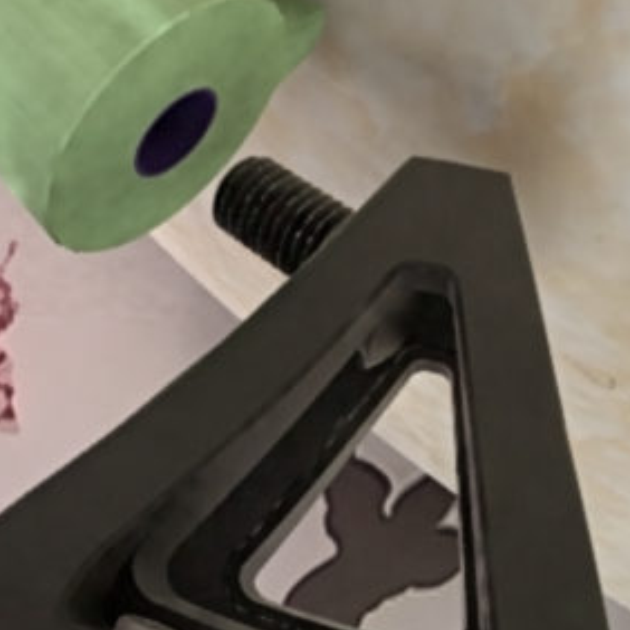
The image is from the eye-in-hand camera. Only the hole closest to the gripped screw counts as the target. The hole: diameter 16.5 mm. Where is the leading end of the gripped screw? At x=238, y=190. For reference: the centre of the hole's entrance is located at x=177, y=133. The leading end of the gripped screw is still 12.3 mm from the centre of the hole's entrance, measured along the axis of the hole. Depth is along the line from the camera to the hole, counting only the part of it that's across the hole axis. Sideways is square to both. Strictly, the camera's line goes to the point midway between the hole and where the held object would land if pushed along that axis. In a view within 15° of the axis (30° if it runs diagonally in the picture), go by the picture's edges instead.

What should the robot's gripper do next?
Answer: Tilt the gripped screw's rear end 6 deg down in the image and 13 deg away from the camera, pivoting on its leading end. Shift the gripped screw 4.8 mm toward the camera. Then guide it straight in.
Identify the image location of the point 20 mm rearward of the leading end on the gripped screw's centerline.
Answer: x=335, y=255
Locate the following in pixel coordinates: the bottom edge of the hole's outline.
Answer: x=142, y=171
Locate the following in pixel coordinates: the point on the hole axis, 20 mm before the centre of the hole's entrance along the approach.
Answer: x=268, y=213
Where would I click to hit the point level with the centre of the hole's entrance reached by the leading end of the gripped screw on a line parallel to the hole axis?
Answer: x=185, y=143
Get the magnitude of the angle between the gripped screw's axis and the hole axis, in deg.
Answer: 14 deg
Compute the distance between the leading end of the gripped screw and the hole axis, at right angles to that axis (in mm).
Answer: 4.8 mm
